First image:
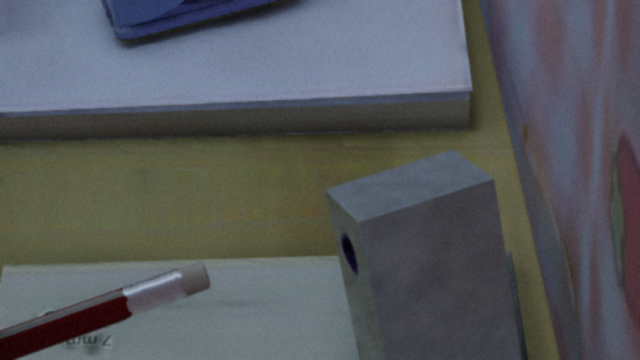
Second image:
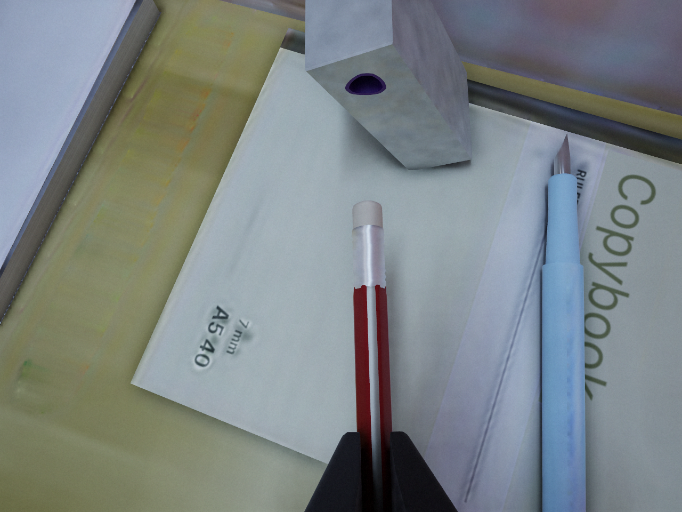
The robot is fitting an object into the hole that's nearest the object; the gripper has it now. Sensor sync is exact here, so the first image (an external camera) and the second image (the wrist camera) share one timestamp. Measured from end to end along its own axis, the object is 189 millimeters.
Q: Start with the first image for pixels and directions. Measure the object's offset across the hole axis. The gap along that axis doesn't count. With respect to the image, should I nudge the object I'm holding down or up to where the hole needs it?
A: down

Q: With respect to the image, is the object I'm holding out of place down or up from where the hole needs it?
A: up

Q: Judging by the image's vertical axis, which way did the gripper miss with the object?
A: Up

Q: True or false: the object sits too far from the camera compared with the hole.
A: False

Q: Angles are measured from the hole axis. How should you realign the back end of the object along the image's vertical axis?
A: Tilt it up
